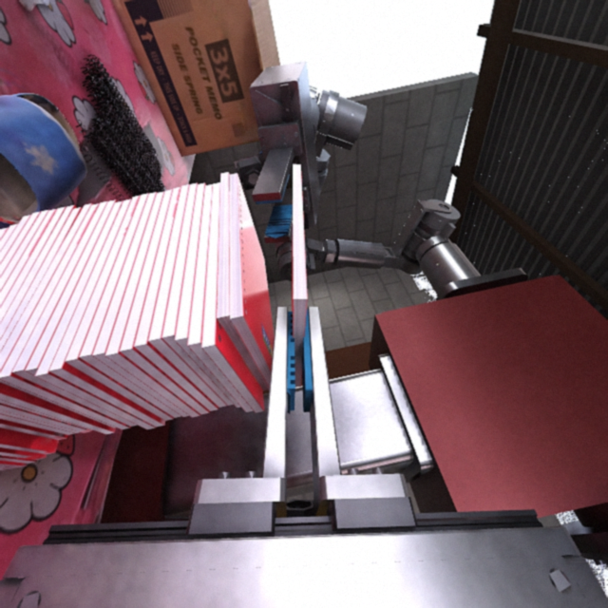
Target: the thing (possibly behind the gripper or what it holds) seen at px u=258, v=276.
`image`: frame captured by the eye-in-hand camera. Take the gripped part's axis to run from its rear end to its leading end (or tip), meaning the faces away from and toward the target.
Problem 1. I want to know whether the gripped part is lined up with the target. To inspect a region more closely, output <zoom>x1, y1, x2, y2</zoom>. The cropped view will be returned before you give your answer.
<zoom>130, 70, 500, 440</zoom>
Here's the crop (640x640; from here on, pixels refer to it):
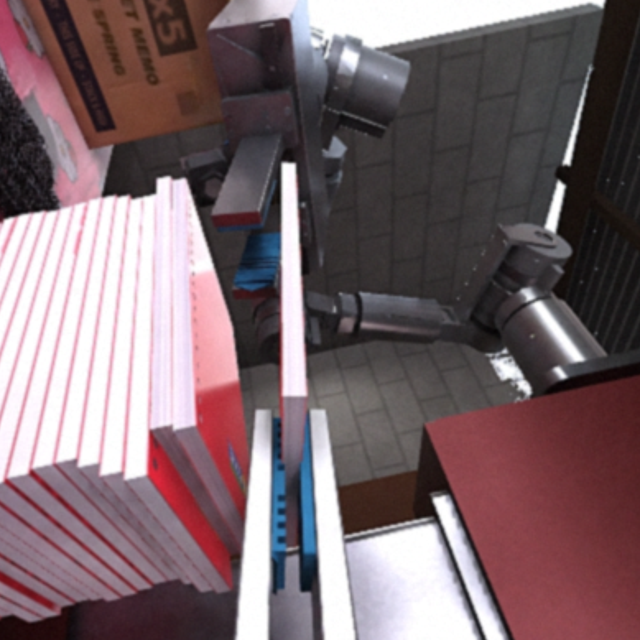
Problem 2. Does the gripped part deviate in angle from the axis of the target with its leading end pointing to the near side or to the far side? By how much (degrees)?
1° to the near side
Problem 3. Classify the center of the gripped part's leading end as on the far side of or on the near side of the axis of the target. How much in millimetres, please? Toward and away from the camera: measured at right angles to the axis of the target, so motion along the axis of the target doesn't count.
Hard to tell from this view: somewhere between 11 mm to the near side and 10 mm to the far side. I'd look again from closer, or from another side.
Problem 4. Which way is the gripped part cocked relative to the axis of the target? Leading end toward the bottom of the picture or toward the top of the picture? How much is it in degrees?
13° up
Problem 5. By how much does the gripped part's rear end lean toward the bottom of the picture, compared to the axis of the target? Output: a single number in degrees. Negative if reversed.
13
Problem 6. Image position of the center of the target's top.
(221, 356)
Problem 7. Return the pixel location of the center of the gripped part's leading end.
(280, 342)
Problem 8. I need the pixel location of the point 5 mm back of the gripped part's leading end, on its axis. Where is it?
(294, 342)
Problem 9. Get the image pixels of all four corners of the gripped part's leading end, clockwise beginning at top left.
(281, 162), (282, 396), (279, 548), (280, 318)
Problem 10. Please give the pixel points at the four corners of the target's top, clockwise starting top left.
(185, 176), (232, 326), (261, 557), (196, 425)
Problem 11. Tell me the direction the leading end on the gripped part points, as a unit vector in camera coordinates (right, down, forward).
[-1.00, -0.01, -0.05]
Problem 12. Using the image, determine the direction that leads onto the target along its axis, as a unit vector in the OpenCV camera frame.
[-0.98, 0.21, -0.01]
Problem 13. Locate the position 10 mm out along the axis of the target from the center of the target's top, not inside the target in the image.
(247, 351)
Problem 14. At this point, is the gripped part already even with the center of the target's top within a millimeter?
No
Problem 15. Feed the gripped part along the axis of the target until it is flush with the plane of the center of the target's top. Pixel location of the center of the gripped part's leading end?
(221, 355)
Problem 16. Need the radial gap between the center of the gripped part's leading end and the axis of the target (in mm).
1
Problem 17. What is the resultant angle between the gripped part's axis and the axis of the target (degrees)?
13
